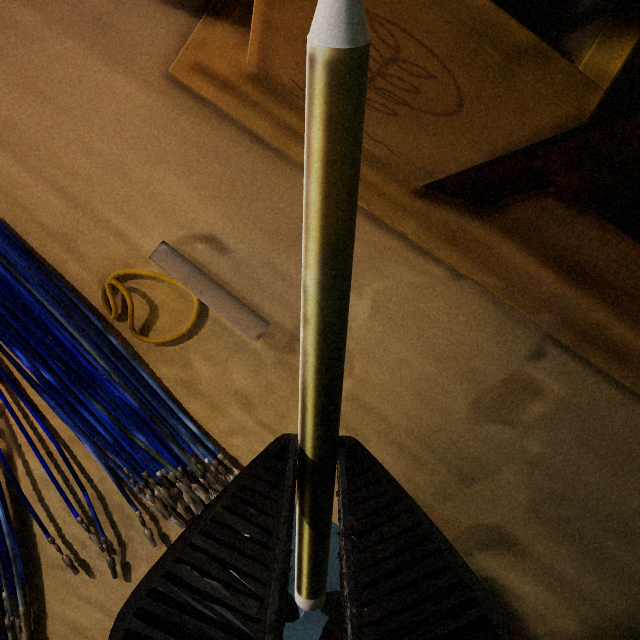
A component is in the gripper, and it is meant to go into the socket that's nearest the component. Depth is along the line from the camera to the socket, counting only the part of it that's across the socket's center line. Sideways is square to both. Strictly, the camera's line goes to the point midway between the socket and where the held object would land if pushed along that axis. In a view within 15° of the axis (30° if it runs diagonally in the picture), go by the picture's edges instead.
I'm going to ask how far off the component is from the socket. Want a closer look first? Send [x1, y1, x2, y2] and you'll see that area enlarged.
[250, 510, 380, 640]
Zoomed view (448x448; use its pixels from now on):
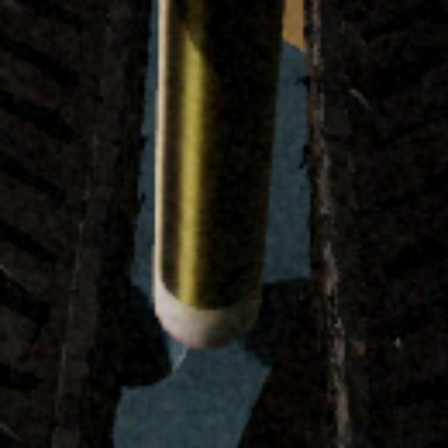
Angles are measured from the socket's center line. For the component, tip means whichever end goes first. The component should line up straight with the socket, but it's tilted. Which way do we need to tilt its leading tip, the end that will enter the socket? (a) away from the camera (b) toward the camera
b
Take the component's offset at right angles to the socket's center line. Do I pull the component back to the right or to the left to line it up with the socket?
left
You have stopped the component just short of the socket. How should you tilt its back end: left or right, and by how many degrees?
Right, 12°
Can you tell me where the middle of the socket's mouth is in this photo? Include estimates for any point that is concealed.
(125, 322)
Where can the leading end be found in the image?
(207, 302)
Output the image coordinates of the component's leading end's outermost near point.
(185, 350)
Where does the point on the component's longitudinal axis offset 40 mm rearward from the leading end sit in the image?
(222, 10)
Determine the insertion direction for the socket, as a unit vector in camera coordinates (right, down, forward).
[-0.28, 0.76, 0.58]
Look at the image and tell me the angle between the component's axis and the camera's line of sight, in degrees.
28°
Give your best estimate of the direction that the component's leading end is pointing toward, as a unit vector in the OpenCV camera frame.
[-0.04, 0.77, 0.64]
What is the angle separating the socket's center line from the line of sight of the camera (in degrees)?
32°
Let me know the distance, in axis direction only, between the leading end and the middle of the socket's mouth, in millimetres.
4.9 mm
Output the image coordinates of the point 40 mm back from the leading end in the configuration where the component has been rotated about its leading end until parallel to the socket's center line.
(362, 6)
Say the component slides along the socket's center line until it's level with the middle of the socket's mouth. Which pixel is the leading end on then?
(190, 333)
